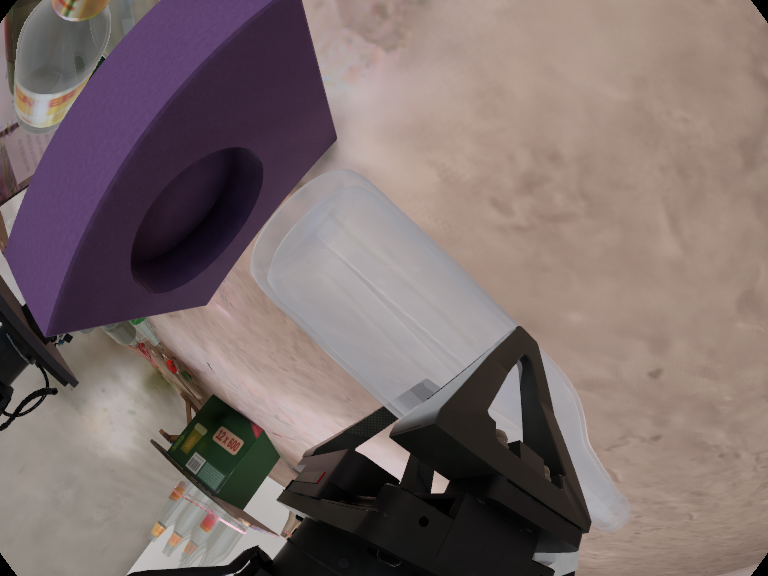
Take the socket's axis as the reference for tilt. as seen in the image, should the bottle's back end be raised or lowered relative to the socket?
it should be raised.

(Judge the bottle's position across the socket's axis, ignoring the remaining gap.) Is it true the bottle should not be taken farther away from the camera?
Yes

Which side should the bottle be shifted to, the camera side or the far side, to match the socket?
The camera side, 27.5 mm.

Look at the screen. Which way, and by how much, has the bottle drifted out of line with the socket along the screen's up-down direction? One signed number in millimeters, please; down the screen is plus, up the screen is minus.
-30.0 mm

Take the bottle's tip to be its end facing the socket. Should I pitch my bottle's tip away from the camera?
No.
